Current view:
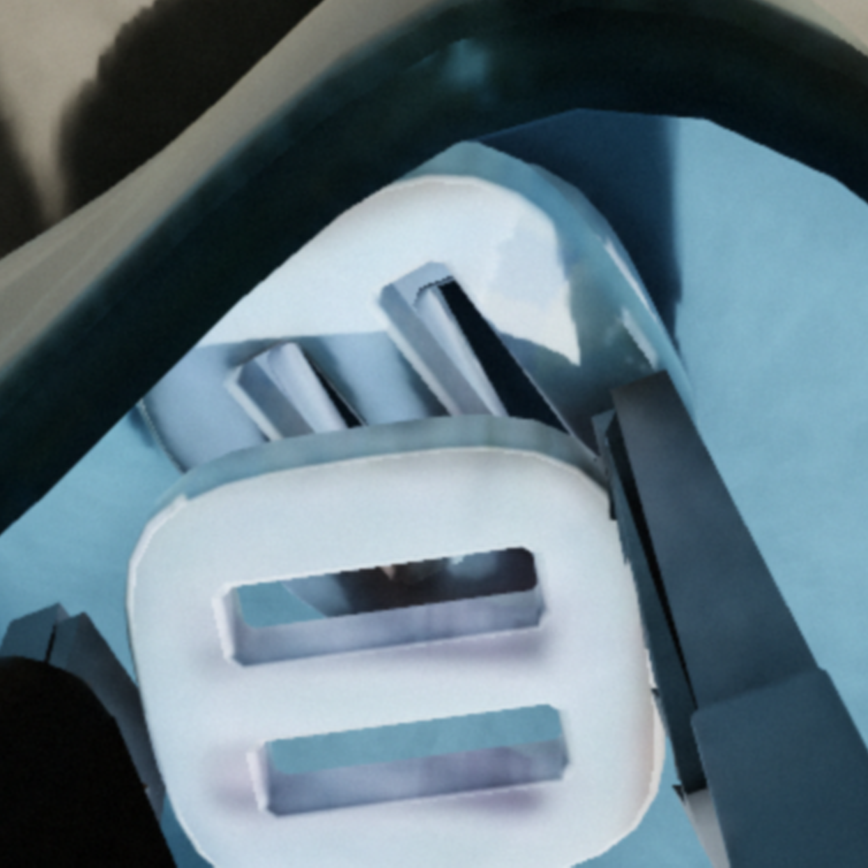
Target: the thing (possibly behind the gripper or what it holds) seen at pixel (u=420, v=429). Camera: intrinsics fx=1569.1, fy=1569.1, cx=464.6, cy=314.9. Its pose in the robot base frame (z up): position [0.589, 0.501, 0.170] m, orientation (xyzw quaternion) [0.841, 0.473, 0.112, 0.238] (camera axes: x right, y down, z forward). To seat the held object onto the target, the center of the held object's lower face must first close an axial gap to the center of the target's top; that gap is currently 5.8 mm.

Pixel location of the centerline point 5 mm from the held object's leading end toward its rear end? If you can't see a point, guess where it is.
(397, 678)
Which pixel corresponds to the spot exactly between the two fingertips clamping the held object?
(370, 583)
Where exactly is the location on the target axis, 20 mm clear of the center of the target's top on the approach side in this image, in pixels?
(401, 599)
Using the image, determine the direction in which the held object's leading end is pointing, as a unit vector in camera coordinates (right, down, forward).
[0.01, -0.29, 0.96]
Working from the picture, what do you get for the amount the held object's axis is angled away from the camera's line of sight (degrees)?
29
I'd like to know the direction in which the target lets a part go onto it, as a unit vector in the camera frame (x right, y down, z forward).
[0.04, -0.51, 0.86]
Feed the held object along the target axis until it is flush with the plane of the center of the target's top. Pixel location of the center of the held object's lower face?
(406, 598)
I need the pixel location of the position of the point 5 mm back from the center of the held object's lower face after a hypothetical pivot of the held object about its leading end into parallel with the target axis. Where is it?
(396, 691)
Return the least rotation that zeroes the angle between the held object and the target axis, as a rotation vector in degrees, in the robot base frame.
[8, 11, 0]
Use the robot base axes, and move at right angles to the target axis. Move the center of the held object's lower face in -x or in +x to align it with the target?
-x
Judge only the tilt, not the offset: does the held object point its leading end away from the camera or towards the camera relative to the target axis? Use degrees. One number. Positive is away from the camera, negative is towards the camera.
+14
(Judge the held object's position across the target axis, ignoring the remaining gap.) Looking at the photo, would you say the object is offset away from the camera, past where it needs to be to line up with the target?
Yes
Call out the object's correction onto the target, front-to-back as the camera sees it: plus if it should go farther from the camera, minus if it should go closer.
-17 mm
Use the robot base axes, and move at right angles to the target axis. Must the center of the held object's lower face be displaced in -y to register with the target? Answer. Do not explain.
No
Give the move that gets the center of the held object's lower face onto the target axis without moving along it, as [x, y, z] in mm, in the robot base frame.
[-13.8, 10.2, 0.0]
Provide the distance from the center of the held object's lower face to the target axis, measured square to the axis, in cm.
1.7
